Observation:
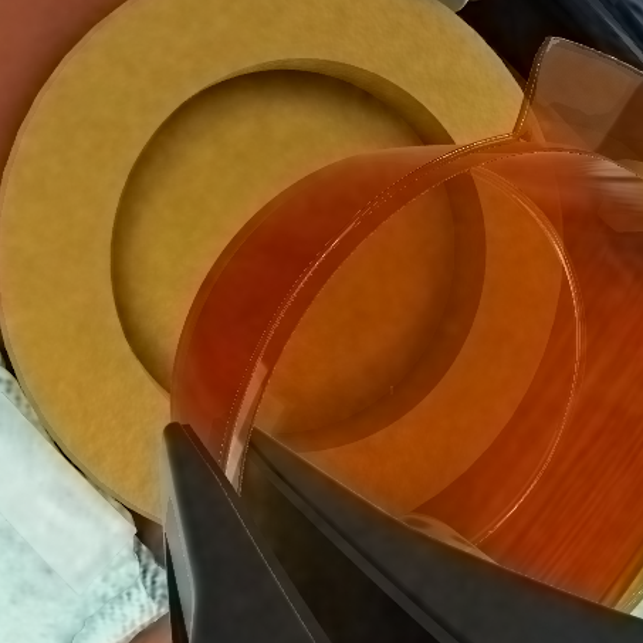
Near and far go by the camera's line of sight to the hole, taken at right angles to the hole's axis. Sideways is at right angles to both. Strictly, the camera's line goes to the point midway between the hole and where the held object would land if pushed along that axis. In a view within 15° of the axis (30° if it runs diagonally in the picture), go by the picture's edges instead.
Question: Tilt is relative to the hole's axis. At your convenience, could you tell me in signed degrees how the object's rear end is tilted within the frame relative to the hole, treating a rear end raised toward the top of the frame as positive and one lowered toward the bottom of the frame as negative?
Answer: -2°

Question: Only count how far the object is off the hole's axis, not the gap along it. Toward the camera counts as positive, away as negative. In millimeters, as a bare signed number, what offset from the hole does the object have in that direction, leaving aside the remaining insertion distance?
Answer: -10.5

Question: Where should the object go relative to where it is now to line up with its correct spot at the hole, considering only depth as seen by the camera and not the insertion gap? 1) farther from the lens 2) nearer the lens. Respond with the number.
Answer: 2

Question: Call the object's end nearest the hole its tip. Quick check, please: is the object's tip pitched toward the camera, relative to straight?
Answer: Yes

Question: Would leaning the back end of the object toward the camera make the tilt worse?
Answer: No

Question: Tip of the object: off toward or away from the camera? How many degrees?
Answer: Toward, 4°

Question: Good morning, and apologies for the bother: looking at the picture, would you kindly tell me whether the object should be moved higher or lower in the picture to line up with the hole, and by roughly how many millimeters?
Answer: Higher, by 16.7 mm

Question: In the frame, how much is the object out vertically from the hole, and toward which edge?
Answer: 16.7 mm, toward the bottom edge

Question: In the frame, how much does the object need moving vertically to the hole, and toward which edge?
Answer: 16.7 mm, toward the top edge
